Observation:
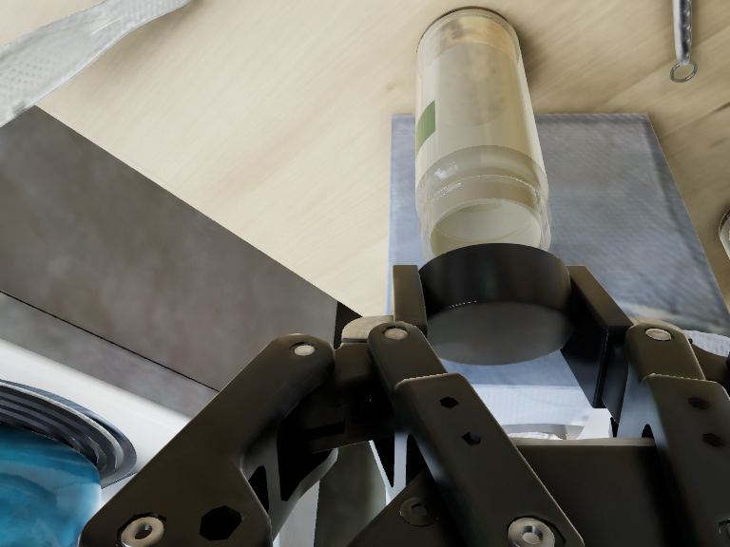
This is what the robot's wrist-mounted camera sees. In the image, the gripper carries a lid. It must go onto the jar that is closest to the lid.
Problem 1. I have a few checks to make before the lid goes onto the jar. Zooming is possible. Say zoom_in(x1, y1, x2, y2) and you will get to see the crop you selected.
zoom_in(370, 150, 600, 380)
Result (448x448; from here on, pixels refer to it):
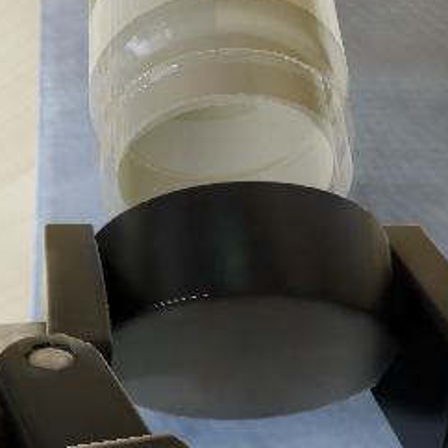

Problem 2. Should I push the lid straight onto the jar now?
No. Tilt the lid's rear end 10 deg nearer to the camera, pivoting on its leading end. Then slide it straight on.

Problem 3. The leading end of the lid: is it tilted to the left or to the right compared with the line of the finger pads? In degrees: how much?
right, 2 deg
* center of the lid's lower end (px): (233, 261)
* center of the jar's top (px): (224, 184)
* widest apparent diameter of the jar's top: 252 px
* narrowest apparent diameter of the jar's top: 167 px
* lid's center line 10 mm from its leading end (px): (238, 325)
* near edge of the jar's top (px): (215, 94)
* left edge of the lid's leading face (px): (85, 272)
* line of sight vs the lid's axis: 61 deg
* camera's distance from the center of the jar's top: 17.6 cm
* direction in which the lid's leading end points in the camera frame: [0.04, -0.86, 0.51]
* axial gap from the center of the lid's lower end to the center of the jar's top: 14.5 mm
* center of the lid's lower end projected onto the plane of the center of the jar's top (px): (225, 184)
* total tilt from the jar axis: 10 deg
